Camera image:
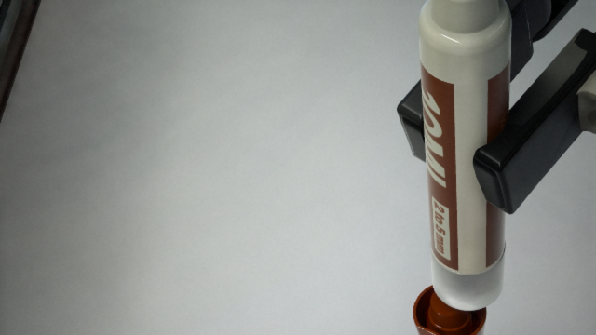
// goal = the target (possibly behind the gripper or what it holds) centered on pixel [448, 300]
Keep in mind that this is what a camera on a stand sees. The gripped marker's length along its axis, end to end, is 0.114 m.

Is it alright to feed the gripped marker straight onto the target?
No. Move the gripped marker 5.0 mm left and 3.8 mm to the near side. Then guide it straight on.
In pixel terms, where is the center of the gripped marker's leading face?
(468, 280)
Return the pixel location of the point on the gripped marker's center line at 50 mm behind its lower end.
(466, 154)
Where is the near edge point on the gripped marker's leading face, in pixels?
(469, 311)
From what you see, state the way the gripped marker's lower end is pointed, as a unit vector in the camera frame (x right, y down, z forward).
[0.13, 0.62, 0.77]
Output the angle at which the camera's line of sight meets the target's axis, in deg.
32.5 degrees
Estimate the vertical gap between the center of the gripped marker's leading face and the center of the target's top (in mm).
3.0 mm
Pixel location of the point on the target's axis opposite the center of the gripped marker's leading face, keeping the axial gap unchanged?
(448, 293)
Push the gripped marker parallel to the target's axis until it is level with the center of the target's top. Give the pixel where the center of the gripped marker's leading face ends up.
(468, 287)
